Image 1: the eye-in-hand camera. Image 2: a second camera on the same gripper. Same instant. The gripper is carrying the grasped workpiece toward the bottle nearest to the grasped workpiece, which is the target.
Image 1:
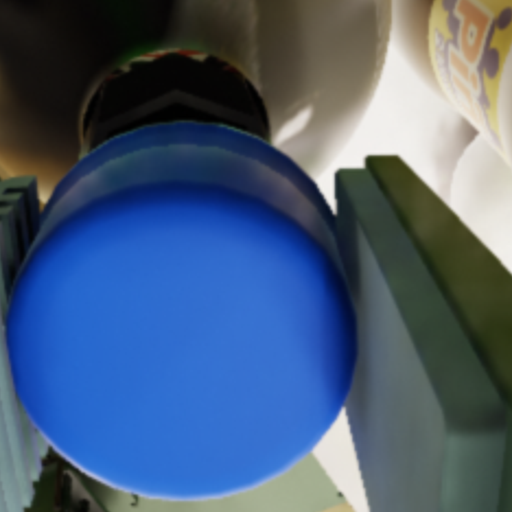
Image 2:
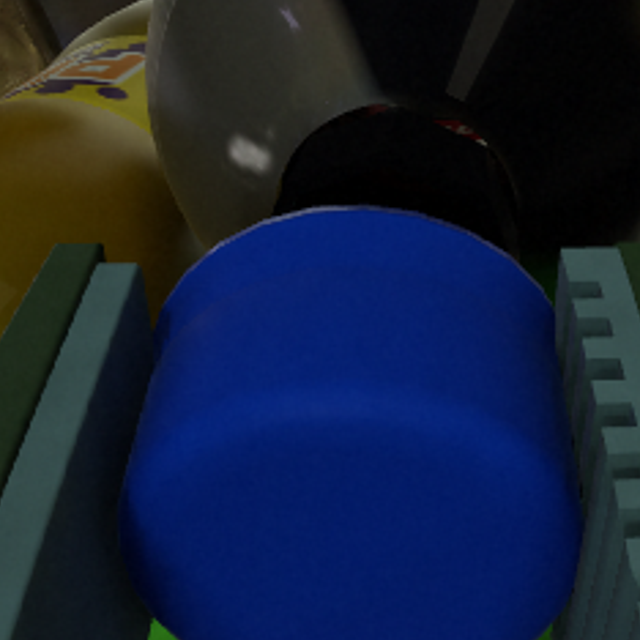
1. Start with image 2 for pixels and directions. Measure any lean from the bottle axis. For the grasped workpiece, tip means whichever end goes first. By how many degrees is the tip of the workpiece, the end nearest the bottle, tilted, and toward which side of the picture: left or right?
6° to the left
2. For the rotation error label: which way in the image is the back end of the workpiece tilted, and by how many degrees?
Right, 6°
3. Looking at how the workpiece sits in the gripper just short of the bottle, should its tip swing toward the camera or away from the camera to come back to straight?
Its tip should swing 9° away from the camera.
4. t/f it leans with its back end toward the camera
false
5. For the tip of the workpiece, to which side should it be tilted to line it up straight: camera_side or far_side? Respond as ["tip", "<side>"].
["tip", "far_side"]
